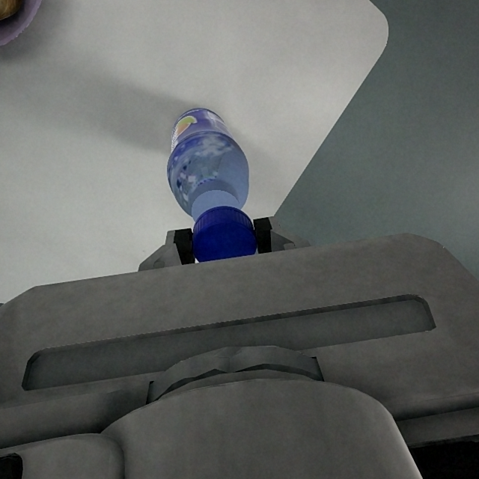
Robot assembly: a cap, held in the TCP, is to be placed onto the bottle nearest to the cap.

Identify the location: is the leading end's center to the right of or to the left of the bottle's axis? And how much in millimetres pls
right, 2 mm

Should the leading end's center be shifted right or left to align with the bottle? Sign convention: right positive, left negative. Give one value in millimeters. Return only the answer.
-2

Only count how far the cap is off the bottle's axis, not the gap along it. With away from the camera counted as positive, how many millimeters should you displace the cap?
-7 mm

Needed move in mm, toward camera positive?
7 mm
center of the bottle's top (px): [216, 212]
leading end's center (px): [223, 232]
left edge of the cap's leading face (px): [193, 237]
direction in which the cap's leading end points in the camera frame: [-0.11, -0.57, 0.81]
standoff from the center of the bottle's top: 17 mm
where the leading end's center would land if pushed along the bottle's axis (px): [220, 219]
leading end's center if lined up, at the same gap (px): [219, 224]
